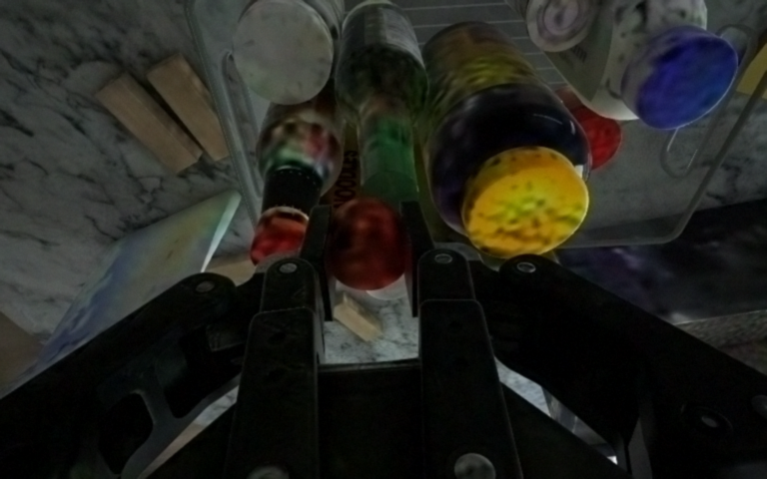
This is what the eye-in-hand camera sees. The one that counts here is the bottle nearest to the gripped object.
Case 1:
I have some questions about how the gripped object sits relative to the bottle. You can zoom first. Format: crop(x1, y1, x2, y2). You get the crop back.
crop(260, 150, 460, 350)
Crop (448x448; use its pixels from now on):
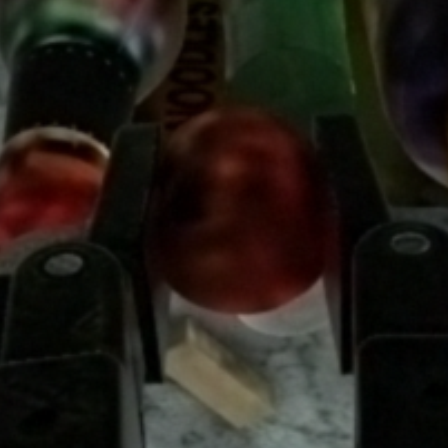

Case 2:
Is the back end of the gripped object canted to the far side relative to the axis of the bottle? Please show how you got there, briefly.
If it were straight, the gripped object would be seen about 41° from end-on
It's seen about 36° from end-on
Its back end leans 41 - 36 = 5° to the near side, so its leading end points to the far side
Answer: No

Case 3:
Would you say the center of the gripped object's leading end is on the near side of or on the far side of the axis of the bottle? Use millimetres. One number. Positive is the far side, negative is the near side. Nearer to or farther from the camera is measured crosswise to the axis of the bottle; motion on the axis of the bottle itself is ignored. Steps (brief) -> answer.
Leading end at (238, 175), bottle at (290, 102)
Gap along the axis ≈ 16.3 mm
Pushed straight on, it lands at (237, 110)
Its miss has a component of 6.2 px to the far side
Scale that way ≈ 4.91 px/mm
Offset = 6.2 / 4.91 = 1.3 mm
Answer: 1.3

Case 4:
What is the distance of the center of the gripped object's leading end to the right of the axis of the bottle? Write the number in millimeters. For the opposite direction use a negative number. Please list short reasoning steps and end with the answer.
Leading end at (238, 175), bottle at (290, 102)
Gap along the axis ≈ 16.3 mm
Pushed straight on, it lands at (237, 110)
Its miss has a component of 53.4 px left
Scale that way ≈ 6.09 px/mm
Offset = 53.4 / 6.09 = 8.8 mm
Answer: -8.8

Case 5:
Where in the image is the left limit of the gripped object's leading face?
(156, 179)

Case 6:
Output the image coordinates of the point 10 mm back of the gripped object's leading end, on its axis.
(239, 215)

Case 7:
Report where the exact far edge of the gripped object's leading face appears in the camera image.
(242, 238)

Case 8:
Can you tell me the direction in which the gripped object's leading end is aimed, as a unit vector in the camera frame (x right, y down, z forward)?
[-0.05, -0.60, 0.80]

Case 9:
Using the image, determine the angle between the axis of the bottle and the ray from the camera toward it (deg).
36
